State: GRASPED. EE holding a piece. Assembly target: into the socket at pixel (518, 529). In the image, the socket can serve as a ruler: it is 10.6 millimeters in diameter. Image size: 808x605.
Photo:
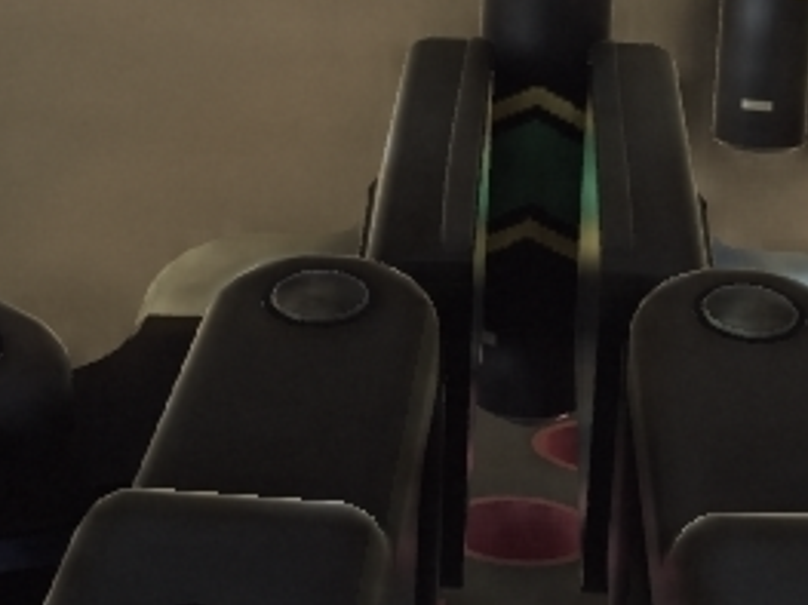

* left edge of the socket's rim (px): (446, 524)
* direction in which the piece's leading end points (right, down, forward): [-0.05, 0.99, 0.15]
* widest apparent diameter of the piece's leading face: 111 px
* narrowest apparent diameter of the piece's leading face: 45 px
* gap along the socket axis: 5.9 mm
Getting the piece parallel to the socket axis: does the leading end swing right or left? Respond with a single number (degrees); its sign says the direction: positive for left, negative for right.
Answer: 1
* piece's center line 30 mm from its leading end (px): (545, 33)
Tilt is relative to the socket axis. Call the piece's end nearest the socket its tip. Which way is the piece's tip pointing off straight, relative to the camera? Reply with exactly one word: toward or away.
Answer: away
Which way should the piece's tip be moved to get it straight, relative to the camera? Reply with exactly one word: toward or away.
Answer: toward
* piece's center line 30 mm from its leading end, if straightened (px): (554, 29)
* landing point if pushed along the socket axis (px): (520, 491)
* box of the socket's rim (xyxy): [446, 501, 590, 560]
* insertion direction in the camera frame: [-0.07, 0.99, 0.09]
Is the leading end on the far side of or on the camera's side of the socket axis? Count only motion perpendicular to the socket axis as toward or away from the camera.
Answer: far side
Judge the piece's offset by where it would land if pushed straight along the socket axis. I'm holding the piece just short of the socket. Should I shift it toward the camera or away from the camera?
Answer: I should shift it toward the camera.
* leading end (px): (526, 416)
